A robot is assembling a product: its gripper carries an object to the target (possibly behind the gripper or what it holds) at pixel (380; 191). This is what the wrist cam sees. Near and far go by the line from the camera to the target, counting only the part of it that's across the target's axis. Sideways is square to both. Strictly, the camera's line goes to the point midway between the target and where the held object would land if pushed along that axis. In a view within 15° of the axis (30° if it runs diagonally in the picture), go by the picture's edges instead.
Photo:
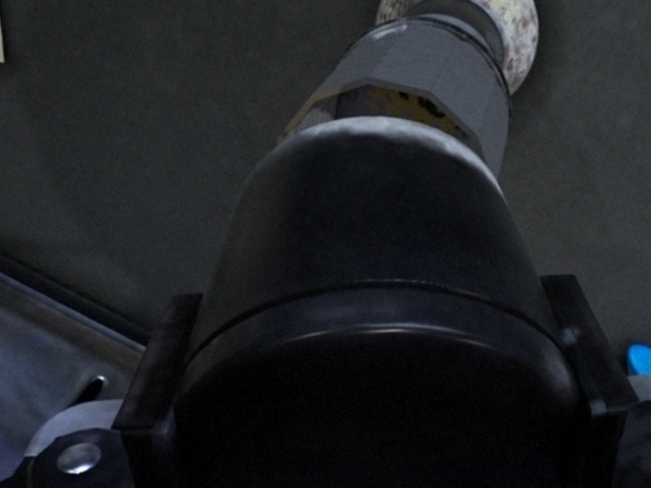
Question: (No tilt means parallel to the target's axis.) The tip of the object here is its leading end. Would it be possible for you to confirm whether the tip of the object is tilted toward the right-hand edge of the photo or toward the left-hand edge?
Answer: It is tilted toward the left-hand edge.
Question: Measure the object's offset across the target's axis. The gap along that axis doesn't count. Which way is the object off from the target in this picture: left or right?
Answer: right
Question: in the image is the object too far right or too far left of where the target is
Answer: too far right
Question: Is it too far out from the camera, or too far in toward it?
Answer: Too far in toward the camera, 4.9 mm.
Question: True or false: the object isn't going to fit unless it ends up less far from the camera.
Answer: False
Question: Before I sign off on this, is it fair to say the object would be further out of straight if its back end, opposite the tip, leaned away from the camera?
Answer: Yes
